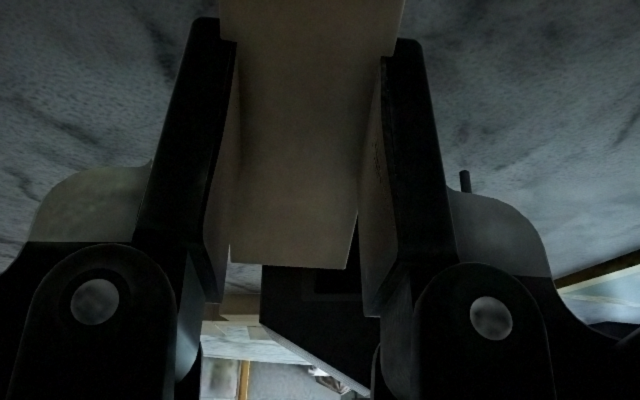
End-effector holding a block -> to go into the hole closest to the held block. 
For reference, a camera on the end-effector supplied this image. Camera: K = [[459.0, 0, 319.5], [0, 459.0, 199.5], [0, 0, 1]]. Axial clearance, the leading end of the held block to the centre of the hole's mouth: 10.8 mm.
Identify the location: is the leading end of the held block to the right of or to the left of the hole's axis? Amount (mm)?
18 mm left
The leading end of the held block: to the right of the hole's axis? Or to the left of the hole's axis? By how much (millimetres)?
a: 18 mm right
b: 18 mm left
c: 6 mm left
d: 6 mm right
b
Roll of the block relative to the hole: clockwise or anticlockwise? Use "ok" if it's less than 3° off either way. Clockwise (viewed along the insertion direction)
ok
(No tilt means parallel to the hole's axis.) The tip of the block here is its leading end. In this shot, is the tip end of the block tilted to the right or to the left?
It's tilted to the left.
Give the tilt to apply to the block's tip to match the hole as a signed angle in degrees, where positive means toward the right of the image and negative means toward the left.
+6°
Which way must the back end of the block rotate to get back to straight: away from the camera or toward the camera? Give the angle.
Toward the camera, 23°
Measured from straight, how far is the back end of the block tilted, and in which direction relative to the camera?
23°, away from the camera
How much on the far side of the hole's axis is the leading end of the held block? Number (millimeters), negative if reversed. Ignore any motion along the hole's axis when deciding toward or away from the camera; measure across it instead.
0
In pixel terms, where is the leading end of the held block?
[289, 241]
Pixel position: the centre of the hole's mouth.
[368, 259]
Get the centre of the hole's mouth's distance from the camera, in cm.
11.2 cm
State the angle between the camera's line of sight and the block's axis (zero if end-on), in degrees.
42
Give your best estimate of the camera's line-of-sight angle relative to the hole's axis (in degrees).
18
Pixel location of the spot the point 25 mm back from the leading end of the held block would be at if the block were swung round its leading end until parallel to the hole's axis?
[278, 192]
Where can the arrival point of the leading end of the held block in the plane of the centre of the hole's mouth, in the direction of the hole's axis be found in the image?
[293, 256]
